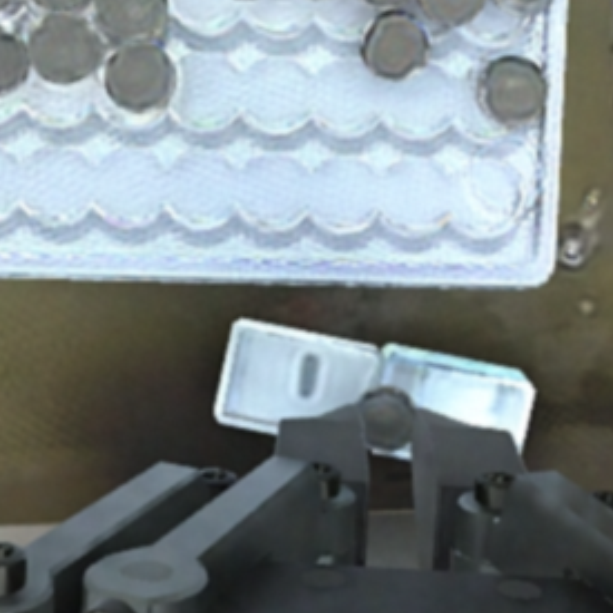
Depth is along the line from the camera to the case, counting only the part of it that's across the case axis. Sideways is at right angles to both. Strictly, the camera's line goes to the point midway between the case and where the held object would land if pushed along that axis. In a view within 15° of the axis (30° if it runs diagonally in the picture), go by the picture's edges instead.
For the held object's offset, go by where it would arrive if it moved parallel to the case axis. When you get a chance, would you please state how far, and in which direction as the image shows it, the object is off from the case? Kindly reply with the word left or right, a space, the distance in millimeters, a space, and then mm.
left 10.4 mm

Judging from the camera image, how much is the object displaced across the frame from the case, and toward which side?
10.4 mm toward the left

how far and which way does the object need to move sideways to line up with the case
10.4 mm right

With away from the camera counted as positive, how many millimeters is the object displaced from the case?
-6.9 mm

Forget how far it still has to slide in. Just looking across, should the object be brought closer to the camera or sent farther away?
farther away
